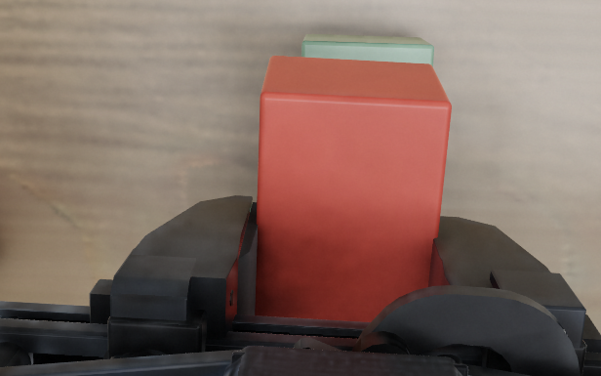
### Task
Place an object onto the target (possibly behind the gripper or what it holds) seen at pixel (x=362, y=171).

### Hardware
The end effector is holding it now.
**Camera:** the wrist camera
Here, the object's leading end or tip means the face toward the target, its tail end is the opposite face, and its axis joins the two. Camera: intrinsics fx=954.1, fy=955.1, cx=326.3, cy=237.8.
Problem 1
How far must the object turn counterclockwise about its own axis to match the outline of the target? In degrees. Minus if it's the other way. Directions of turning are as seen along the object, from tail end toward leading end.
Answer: 1
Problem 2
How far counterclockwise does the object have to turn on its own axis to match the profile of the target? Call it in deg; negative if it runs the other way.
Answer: 1
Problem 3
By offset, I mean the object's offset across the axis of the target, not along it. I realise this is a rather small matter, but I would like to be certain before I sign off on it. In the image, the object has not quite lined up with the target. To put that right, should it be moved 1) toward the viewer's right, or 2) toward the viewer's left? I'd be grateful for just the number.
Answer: 1
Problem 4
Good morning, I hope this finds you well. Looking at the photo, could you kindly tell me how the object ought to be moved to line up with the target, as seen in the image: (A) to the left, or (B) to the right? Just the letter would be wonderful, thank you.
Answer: B
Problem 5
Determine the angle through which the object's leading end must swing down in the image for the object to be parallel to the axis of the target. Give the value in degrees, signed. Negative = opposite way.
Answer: 7
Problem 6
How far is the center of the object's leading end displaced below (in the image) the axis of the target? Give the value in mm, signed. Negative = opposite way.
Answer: 0.4
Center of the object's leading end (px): [341, 211]
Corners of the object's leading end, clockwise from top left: [269, 54], [433, 62], [405, 351], [260, 344]
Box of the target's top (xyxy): [294, 38, 436, 295]
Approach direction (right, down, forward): [0.00, -0.26, 0.97]
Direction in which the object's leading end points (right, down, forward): [0.00, -0.38, 0.93]
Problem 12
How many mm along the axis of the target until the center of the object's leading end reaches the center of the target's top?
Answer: Can't tell exactly when looking along the axis: roughly 22 to 45 mm. A side view would help.
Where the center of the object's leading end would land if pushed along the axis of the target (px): [339, 173]
